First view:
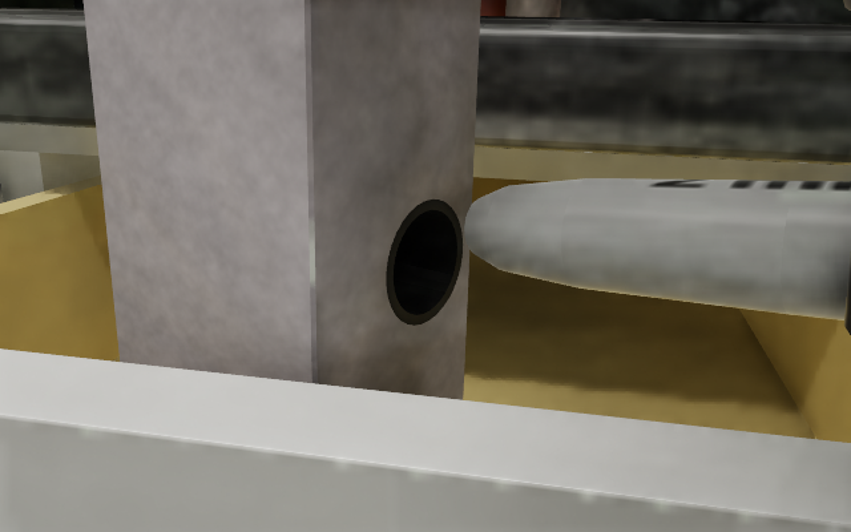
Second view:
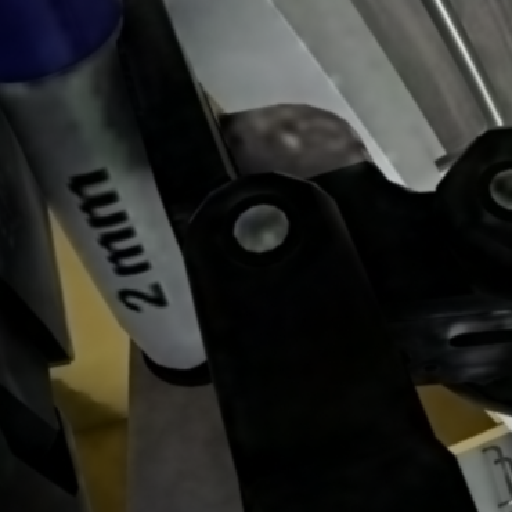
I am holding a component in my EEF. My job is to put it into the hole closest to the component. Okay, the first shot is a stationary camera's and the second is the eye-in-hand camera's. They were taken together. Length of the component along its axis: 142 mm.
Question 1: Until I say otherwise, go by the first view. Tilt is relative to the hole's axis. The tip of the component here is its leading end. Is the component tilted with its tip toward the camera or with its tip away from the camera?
It's tilted 2° with its tip away from the camera.
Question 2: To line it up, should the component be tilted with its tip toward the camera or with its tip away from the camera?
Tilt it 2° with its tip toward the camera.
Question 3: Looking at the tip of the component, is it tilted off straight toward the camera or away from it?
Away
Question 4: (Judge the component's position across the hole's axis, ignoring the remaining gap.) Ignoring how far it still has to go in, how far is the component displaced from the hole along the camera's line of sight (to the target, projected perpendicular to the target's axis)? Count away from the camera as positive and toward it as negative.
-2.9 mm
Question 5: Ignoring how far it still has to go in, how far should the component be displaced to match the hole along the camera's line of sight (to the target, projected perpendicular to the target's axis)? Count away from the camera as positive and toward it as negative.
+2.9 mm
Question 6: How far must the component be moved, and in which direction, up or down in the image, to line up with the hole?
8.5 mm down
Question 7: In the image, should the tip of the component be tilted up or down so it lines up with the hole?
up
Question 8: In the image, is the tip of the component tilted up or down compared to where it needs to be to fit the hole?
down
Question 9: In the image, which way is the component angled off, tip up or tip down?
Tip down
